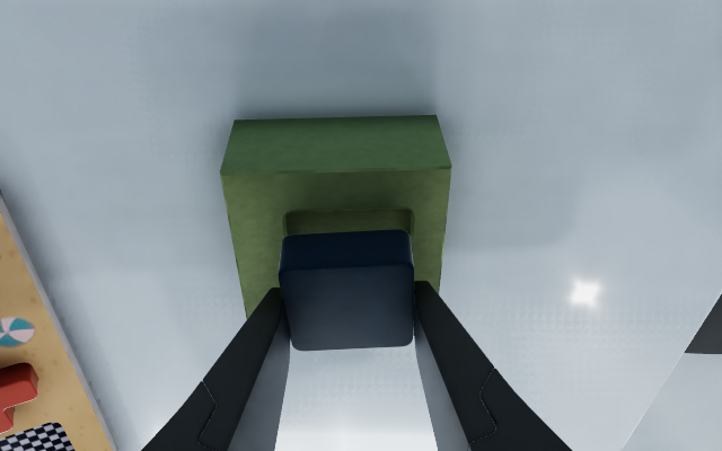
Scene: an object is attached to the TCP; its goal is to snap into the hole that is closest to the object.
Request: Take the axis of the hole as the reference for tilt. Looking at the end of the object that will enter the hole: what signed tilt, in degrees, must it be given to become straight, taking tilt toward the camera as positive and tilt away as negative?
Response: -4°

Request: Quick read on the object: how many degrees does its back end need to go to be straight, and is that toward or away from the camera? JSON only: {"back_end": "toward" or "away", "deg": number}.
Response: {"back_end": "toward", "deg": 4}

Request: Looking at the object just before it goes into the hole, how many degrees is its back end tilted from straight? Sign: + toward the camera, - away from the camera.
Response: -4°

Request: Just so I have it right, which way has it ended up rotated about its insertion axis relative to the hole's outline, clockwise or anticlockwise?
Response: Anticlockwise

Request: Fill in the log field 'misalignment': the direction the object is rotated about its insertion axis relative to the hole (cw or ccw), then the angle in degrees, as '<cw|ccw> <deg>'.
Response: ccw 2

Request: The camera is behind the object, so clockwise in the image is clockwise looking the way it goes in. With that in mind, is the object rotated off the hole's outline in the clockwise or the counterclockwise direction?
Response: It's rotated off in the counterclockwise direction.
